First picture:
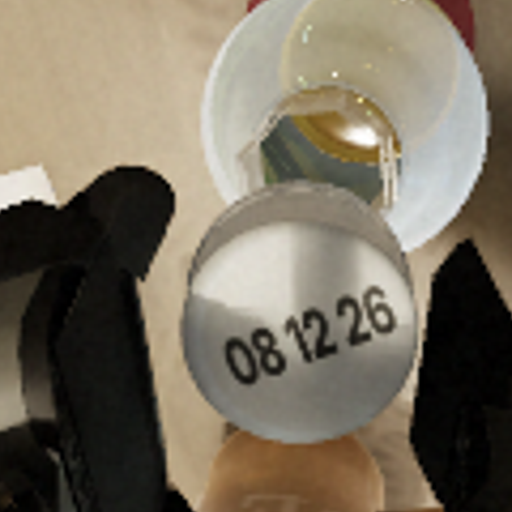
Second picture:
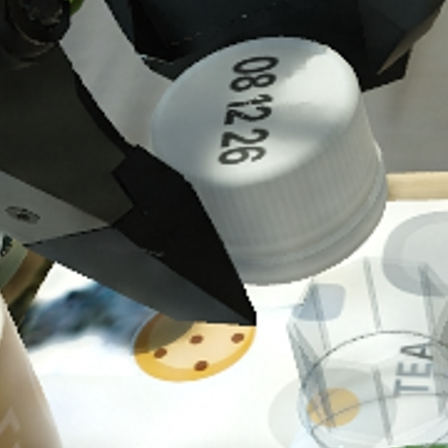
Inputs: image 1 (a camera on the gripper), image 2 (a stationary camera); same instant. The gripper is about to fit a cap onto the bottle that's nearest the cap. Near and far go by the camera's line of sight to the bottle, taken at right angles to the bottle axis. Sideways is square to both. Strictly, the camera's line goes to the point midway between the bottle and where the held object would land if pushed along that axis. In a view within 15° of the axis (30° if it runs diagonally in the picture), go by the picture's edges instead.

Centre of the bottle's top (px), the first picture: (314, 182)
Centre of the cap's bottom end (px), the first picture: (300, 286)
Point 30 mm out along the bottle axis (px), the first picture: (291, 232)
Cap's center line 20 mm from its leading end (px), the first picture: (300, 336)
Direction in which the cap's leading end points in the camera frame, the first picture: [-0.04, -0.32, 0.94]
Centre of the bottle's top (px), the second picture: (370, 311)
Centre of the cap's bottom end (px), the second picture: (284, 209)
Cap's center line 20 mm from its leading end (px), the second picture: (251, 108)
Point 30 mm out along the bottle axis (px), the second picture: (339, 154)
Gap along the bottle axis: 17.7 mm
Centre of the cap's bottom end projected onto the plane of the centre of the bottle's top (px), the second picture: (304, 296)
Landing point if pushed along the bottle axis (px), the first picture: (313, 252)

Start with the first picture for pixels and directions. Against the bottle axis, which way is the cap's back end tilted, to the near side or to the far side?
Near side

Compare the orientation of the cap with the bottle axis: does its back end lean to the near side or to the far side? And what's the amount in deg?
Near side, 3.2°

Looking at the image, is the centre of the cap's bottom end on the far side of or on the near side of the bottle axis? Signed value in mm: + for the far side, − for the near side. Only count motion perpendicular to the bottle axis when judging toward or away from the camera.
11.1

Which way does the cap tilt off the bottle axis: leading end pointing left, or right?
Left

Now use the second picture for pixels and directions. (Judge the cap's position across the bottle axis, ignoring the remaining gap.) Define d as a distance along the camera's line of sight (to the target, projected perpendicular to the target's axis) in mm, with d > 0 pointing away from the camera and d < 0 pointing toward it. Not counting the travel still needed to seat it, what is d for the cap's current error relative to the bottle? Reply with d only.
6.9
